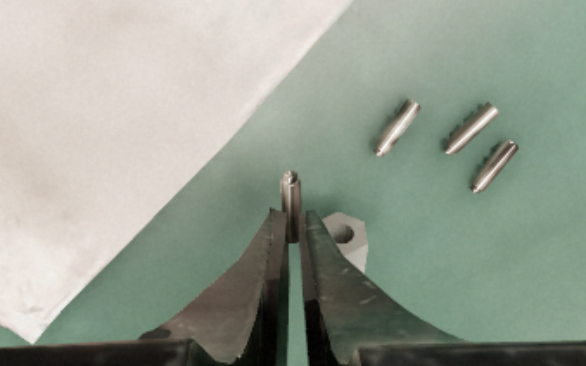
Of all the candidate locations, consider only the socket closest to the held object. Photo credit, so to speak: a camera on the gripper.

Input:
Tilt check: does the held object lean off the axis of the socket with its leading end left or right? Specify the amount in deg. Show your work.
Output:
Leading end at [292, 238]
20 mm back along its center line: [290, 176]
If it were straight, that would be at [292, 187]
The difference has a component of 2.7 px left
At about 3.82 px/mm, that's 2.7 / 3.82 = 0.7 mm
Its back end leans asin(0.7 / 20) = 2° that way, so its leading end points right
Answer: Right, 2 degrees
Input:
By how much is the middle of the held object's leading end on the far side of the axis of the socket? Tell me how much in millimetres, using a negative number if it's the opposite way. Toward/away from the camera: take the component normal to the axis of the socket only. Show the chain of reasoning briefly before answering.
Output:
Leading end at [292, 238], socket at [340, 233]
Gap along the axis ≈ 10.6 mm
Pushed straight in, it lands at [292, 261]
Its miss has a component of 30.2 px towards the camera
Scale that way ≈ 2.54 px/mm
Offset = 30.2 / 2.54 = 11.9 mm
Answer: -11.9
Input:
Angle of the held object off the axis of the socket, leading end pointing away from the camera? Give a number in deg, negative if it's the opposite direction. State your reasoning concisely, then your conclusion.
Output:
If it were straight, the held object would be seen about 40° from end-on
It's seen about 55° from end-on
Its back end leans 55 - 40 = 15° away from the camera, so its leading end points towards the camera
Answer: -15
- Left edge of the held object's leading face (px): [282, 238]
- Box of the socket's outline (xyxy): [326, 223, 354, 243]
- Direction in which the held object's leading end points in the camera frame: [0.02, 0.86, 0.50]
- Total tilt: 14 degrees
